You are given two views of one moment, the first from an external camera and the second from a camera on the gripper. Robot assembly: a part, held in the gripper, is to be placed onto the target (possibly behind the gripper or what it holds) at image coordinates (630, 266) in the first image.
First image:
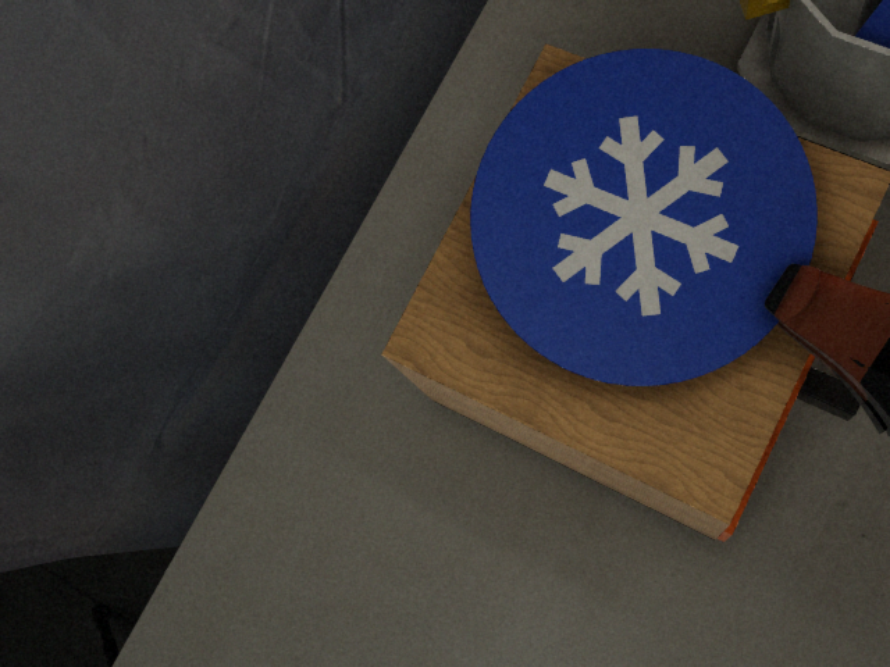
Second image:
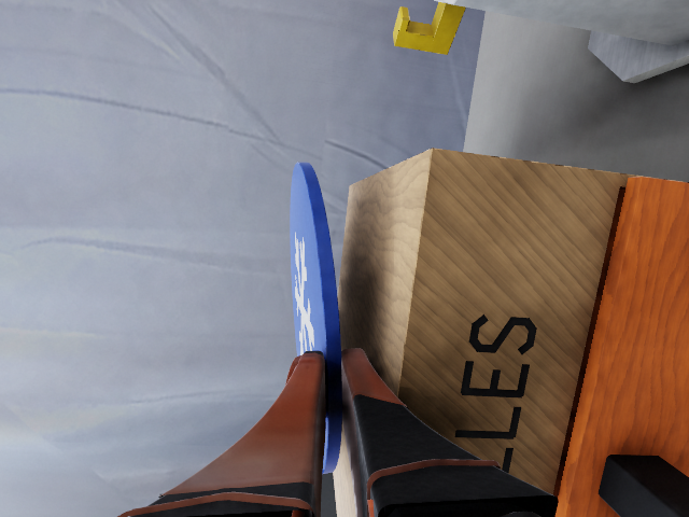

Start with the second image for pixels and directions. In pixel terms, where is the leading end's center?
[311, 308]
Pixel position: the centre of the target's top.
[350, 341]
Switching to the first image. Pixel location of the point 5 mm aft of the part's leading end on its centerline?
[639, 215]
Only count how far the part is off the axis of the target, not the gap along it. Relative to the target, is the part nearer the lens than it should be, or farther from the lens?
Farther
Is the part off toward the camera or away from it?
away
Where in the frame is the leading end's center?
[639, 217]
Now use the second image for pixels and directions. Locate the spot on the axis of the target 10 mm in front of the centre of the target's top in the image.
[332, 340]
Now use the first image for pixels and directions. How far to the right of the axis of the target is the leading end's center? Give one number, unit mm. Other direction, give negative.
5.0
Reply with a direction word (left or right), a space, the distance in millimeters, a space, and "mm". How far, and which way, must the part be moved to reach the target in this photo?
left 5.0 mm
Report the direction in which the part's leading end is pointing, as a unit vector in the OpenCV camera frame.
[0.14, 0.07, 0.99]
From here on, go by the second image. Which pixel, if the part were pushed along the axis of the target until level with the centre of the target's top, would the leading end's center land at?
[353, 311]
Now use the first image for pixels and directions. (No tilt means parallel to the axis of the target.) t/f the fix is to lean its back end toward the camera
false
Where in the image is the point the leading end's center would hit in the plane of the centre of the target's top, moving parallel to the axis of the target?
[640, 234]
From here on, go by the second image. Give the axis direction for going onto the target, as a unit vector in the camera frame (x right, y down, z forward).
[0.99, 0.09, 0.12]
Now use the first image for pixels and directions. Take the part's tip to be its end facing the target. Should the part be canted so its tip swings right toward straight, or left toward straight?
Right
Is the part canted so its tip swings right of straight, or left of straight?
Left
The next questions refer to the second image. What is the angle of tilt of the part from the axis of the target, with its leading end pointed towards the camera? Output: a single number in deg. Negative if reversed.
-4
